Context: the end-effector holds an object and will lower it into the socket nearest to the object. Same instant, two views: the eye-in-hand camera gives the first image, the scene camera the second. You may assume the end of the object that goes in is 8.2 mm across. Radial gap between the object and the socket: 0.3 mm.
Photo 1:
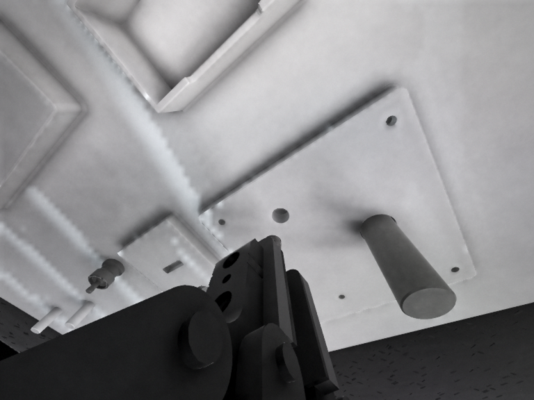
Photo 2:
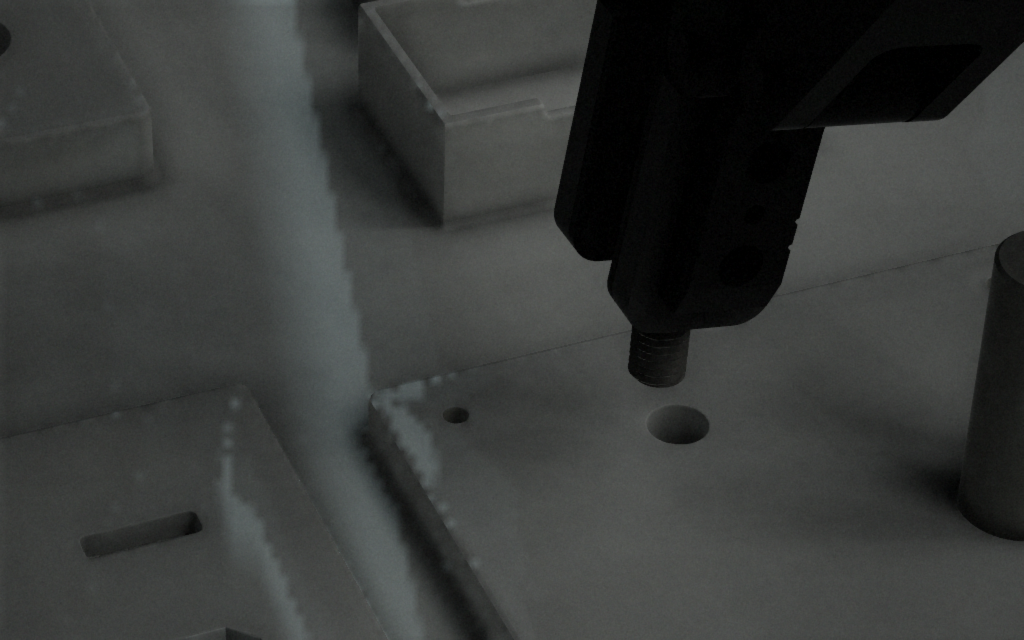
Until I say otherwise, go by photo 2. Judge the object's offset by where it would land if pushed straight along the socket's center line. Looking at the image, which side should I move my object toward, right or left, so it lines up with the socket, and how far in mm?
Right, 4 mm
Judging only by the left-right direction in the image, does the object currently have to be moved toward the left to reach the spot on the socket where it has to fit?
No
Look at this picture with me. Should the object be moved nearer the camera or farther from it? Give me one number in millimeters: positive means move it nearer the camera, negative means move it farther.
-6 mm
